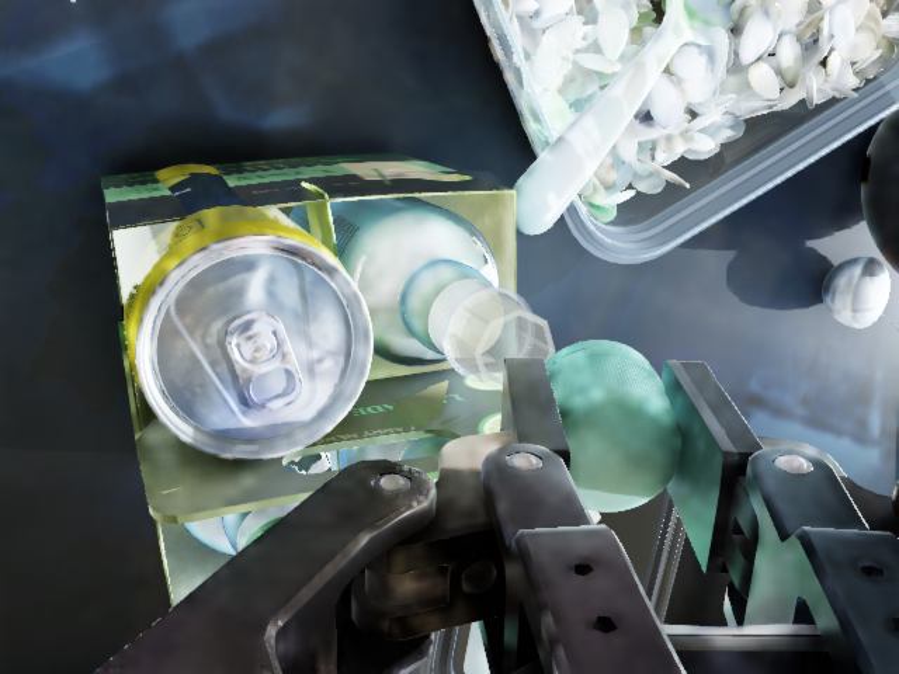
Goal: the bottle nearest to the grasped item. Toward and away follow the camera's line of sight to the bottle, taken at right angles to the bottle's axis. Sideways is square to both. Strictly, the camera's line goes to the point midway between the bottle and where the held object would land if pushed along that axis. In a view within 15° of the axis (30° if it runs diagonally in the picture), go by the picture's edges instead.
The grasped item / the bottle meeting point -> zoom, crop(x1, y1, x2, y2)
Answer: crop(370, 180, 760, 570)
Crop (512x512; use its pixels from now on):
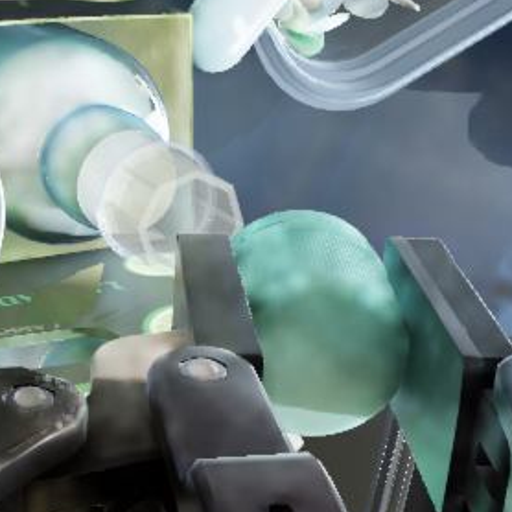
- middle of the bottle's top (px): (191, 226)
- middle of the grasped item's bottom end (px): (294, 285)
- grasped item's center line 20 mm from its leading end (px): (317, 358)
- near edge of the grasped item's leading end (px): (232, 236)
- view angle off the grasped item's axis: 30 deg
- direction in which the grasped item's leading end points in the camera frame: [-0.01, -0.42, 0.91]

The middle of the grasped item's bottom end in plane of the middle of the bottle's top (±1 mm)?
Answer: no
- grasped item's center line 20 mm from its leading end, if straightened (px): (369, 335)
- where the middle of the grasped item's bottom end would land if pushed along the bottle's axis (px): (185, 213)

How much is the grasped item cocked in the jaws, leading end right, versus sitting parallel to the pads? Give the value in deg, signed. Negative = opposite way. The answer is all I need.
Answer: 0

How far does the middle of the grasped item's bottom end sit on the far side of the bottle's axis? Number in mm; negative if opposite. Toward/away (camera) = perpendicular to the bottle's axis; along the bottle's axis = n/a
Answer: -3

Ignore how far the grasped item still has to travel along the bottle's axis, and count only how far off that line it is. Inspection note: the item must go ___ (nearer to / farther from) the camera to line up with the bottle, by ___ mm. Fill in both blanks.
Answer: Farther from, 3 mm

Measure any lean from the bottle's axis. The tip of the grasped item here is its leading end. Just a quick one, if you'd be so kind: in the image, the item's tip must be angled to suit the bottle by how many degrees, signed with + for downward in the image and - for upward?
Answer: +19°

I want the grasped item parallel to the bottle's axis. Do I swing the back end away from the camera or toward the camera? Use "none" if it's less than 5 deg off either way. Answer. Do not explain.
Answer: away

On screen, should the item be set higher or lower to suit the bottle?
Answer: lower

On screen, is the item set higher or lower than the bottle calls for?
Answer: higher
